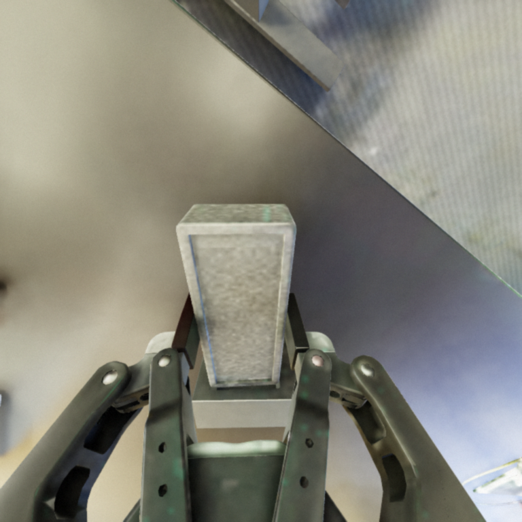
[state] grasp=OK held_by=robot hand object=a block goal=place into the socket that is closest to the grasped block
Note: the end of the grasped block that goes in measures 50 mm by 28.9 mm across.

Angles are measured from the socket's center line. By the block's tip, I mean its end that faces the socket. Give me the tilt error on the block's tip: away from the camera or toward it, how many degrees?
Away from the camera, 6°
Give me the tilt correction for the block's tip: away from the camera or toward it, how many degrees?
Toward the camera, 6°
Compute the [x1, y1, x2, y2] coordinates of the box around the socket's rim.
[208, 353, 280, 390]
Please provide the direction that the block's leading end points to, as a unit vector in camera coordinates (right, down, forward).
[-0.02, 0.85, 0.53]
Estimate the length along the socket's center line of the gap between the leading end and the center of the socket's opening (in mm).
3
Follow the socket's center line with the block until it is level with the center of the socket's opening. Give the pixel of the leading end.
(245, 370)
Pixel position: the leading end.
(245, 368)
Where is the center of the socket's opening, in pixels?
(245, 370)
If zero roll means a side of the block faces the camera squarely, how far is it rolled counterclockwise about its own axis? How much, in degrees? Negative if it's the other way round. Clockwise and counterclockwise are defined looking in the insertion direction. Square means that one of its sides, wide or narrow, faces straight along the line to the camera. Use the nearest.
-3
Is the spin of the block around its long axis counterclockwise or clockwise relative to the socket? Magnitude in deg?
1° counterclockwise
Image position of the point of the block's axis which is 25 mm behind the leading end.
(244, 348)
